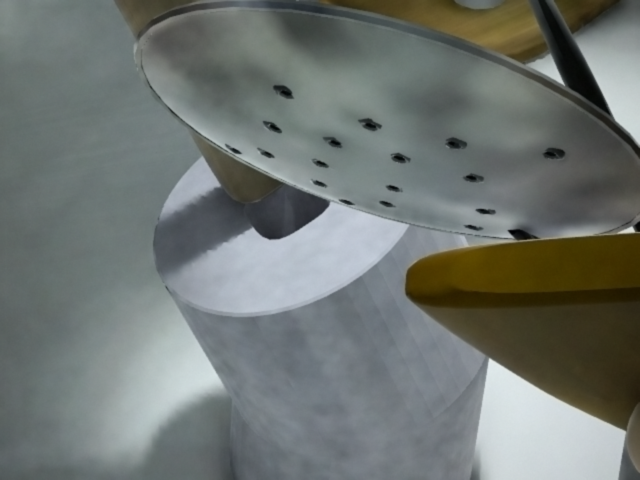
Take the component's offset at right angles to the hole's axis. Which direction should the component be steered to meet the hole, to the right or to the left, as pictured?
It should be steered to the right.
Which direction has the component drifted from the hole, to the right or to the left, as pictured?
It has drifted to the left.
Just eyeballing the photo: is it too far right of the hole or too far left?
It's too far left.
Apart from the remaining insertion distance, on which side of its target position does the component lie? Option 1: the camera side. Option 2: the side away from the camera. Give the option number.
2
